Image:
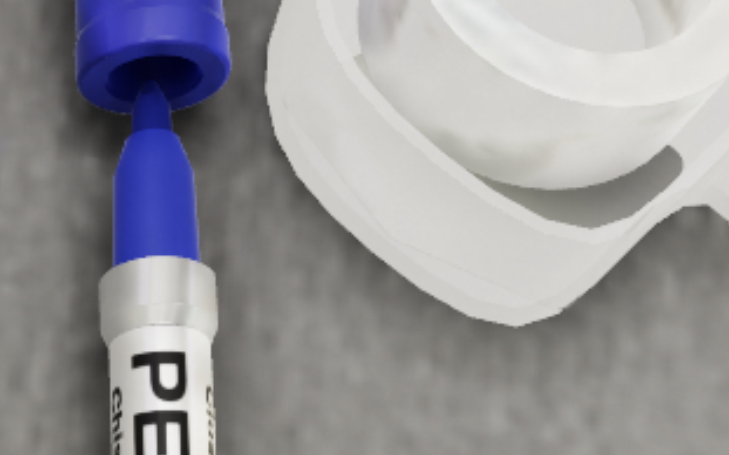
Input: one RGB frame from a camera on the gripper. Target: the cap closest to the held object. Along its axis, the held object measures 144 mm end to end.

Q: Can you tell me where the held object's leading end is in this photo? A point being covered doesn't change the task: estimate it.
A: (150, 83)
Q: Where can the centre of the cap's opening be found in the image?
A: (153, 80)
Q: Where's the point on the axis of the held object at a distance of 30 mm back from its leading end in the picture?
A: (159, 347)
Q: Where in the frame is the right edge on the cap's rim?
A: (200, 75)
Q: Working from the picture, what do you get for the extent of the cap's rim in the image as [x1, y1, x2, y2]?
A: [107, 56, 199, 102]
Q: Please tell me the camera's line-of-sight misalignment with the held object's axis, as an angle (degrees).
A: 57.4 degrees
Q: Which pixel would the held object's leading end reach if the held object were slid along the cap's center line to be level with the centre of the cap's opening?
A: (149, 80)
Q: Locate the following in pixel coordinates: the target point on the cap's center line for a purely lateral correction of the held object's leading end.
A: (153, 84)
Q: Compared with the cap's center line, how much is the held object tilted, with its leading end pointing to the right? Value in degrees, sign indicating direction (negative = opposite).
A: +1.7
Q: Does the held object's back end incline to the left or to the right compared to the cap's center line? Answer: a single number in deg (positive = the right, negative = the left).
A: -1.7
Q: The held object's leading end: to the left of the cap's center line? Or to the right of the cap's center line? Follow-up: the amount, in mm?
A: 0 mm
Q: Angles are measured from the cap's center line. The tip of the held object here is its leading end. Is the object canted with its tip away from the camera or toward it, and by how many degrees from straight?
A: Tip away from the camera, 4.5°
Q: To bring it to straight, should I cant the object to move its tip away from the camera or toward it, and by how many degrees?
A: Tip toward the camera, 4.5°
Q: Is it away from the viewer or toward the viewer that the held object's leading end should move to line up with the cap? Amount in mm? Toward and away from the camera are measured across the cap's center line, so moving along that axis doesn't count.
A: 0 mm
